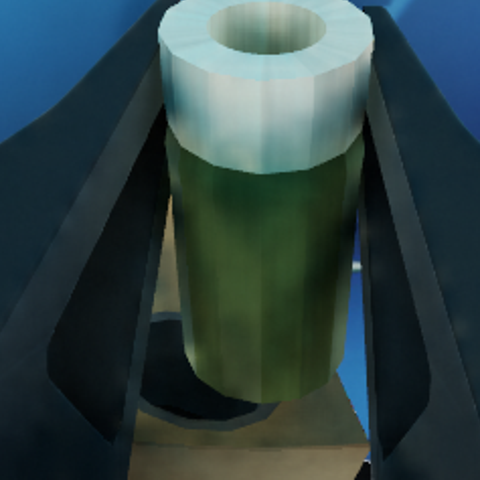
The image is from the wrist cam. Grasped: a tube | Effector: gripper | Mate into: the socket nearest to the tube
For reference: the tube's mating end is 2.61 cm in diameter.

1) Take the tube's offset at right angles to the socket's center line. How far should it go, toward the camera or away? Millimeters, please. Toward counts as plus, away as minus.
-2 mm

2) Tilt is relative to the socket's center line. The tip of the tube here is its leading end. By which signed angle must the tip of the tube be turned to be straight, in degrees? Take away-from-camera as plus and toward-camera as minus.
-12°

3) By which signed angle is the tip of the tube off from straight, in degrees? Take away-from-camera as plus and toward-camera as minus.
+12°

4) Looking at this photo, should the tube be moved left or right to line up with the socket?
It should be moved left.

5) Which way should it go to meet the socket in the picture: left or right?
Left

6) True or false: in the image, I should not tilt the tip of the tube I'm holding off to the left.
False

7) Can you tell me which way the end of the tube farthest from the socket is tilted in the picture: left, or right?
Left
